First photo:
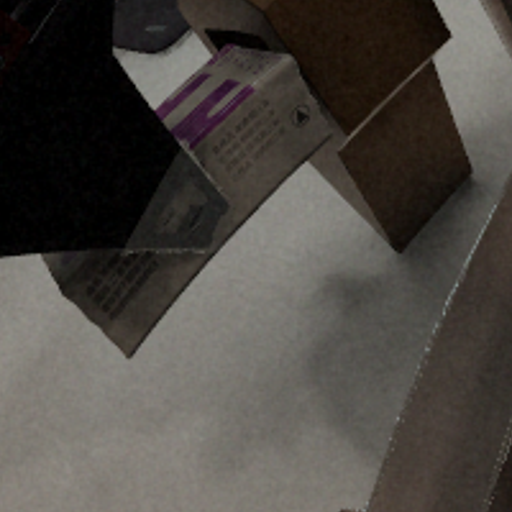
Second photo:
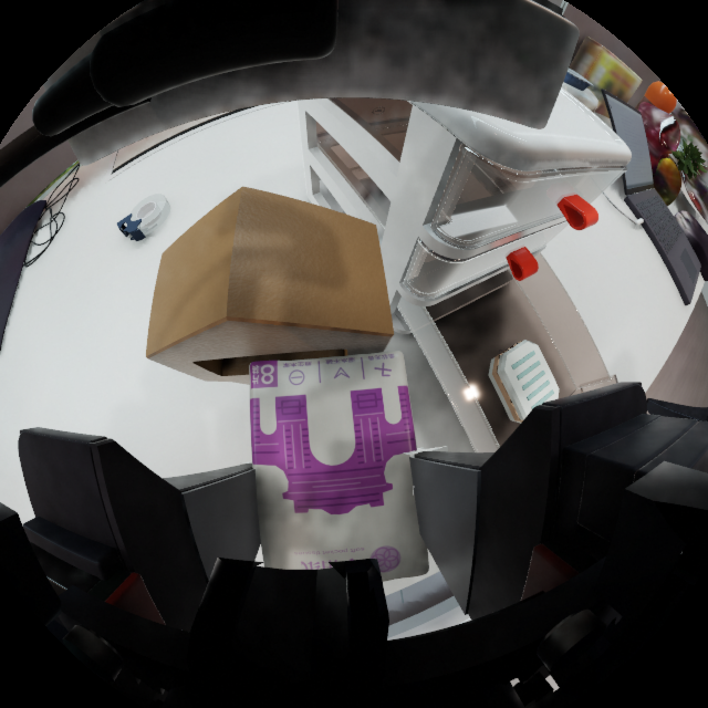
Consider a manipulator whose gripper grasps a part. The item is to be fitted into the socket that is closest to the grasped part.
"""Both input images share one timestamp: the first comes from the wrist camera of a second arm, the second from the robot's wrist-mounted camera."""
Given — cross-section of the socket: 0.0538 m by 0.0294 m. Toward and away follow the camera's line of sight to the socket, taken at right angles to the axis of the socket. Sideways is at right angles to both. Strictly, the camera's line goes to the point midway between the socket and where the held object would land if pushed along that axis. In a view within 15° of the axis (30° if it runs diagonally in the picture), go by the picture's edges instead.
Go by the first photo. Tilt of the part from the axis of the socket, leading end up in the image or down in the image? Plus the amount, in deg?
down, 5°

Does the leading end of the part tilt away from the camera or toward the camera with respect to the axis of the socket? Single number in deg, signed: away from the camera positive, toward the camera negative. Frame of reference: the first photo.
2

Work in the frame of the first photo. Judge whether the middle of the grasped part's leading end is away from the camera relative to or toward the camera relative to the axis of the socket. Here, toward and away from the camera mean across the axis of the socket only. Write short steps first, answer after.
The first photo: leading end at (278, 83), socket at (253, 65)
The second photo: leading end at (326, 366), socket at (273, 364)
Let g be the gap along the axis, d the offset away from the first photo's camera, and s the offset downward in the first photo
s ≈ 9.7 mm
In the first photo it looks -2.1 mm out along the axis: 0.98 g + 0.21 d = -2.1
In the second photo it looks 19.5 mm across the axis (right is positive): -0.84 d + 0.54 s = 19.5
Solving: g = 1.5 mm, d = -17.0 mm
Answer: toward

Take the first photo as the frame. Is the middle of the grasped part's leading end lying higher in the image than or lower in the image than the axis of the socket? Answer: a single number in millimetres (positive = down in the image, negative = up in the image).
9.7

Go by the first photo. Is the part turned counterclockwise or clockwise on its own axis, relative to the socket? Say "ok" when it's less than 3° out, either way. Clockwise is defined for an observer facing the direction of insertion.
ok
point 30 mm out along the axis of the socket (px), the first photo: (178, 146)
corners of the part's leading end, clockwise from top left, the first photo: (227, 40), (294, 51), (338, 133), (266, 109)
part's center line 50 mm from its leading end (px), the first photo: (141, 219)
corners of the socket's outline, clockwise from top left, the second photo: (188, 361), (348, 347), (346, 366), (221, 376)
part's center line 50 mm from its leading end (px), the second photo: (340, 504)
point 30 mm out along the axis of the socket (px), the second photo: (278, 448)
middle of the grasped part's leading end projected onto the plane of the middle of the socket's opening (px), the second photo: (326, 362)
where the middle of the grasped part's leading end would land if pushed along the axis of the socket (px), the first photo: (282, 79)

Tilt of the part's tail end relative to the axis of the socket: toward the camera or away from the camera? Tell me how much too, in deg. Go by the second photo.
toward, 6°
